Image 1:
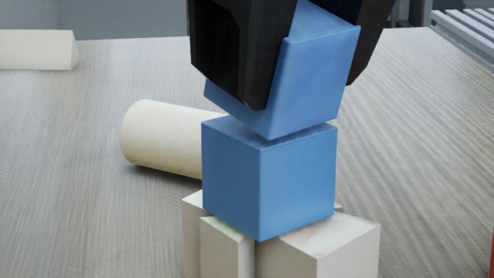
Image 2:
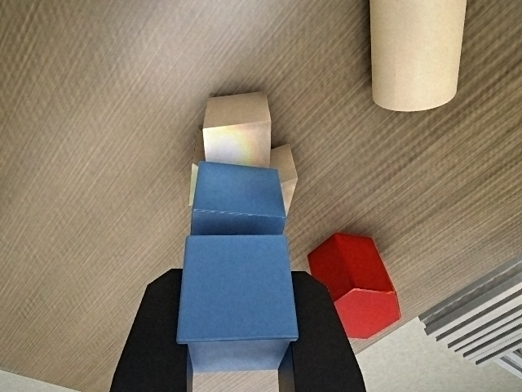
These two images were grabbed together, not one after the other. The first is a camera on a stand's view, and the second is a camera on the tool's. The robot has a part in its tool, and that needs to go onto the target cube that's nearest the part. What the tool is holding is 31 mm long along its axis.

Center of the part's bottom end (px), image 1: [270, 107]
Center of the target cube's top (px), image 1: [268, 123]
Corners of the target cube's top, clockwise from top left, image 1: [199, 121], [275, 102], [339, 125], [260, 148]
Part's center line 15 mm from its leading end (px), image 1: [279, 63]
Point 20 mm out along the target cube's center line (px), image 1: [268, 60]
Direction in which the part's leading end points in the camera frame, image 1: [-0.18, 0.85, 0.50]
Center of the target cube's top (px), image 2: [234, 247]
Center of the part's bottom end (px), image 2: [236, 258]
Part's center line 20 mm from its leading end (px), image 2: [236, 318]
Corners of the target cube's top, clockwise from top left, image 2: [191, 208], [287, 217], [271, 280], [187, 274]
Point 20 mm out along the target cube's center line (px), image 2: [234, 294]
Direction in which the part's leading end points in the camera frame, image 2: [-0.05, -0.77, 0.64]
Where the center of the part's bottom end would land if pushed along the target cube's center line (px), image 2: [236, 248]
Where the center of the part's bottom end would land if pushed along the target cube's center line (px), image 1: [270, 123]
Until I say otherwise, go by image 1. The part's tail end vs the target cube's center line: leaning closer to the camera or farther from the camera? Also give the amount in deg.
9.6° closer
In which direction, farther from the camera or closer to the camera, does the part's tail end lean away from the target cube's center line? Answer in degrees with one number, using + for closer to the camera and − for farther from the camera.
9.6
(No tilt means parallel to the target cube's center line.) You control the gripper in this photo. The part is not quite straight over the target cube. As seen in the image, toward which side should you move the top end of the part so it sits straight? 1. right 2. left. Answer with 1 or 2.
2
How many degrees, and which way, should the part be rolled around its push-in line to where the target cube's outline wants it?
6.1° clockwise.
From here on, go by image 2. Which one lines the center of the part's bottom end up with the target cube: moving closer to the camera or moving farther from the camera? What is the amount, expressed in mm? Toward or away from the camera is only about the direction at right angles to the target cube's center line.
0.2 mm closer
